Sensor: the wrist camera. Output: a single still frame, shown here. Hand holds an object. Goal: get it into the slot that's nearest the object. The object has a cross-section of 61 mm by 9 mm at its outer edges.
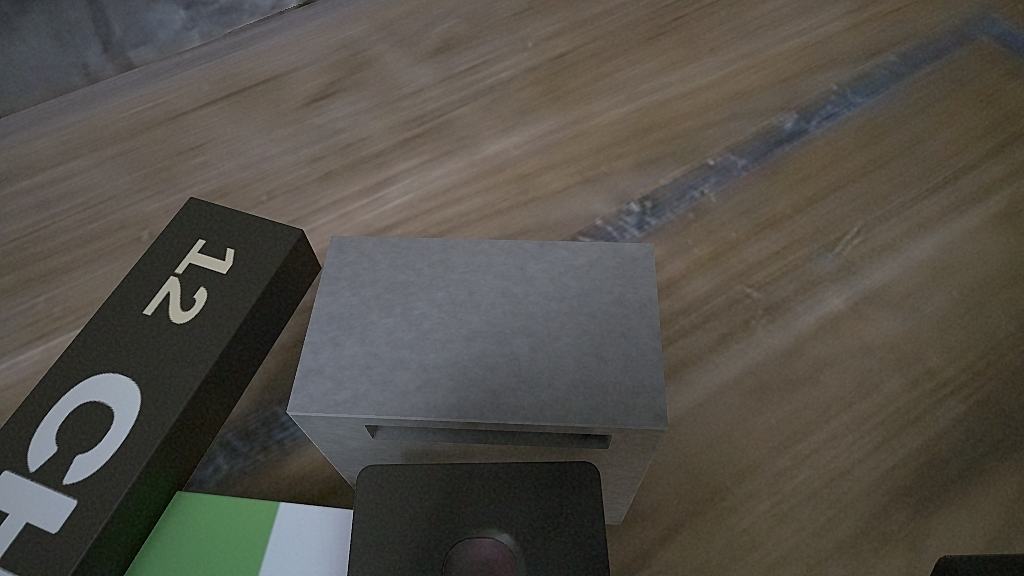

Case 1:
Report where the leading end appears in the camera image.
(479, 467)
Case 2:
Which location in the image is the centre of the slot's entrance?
(488, 437)
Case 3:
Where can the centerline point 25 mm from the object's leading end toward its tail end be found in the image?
(479, 572)
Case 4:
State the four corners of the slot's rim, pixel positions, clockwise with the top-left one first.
(363, 424), (612, 434), (608, 449), (373, 439)
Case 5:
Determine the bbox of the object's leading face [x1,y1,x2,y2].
[360, 460, 596, 473]
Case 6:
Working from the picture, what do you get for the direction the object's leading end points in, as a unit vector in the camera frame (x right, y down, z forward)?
[-0.03, -0.85, 0.52]
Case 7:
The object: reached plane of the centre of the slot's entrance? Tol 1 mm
No
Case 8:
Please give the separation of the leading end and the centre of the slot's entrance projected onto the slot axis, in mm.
6.9 mm
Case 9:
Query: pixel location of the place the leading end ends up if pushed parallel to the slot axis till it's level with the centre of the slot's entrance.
(481, 441)
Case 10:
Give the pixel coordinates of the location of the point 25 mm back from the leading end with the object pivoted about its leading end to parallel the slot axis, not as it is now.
(471, 571)
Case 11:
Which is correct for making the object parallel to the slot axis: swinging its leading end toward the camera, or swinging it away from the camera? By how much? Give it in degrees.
Away, 1 deg
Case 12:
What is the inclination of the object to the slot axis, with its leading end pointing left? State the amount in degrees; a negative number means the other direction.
5
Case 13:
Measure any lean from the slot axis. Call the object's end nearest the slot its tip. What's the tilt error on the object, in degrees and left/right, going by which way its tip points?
5° left
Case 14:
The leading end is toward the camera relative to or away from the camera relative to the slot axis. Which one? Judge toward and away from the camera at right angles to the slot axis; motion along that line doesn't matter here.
Away
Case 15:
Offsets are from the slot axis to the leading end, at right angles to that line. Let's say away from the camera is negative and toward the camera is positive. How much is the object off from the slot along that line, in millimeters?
-3.4 mm
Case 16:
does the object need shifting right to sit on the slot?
yes
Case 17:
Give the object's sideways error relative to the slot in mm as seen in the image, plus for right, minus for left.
-1.6 mm
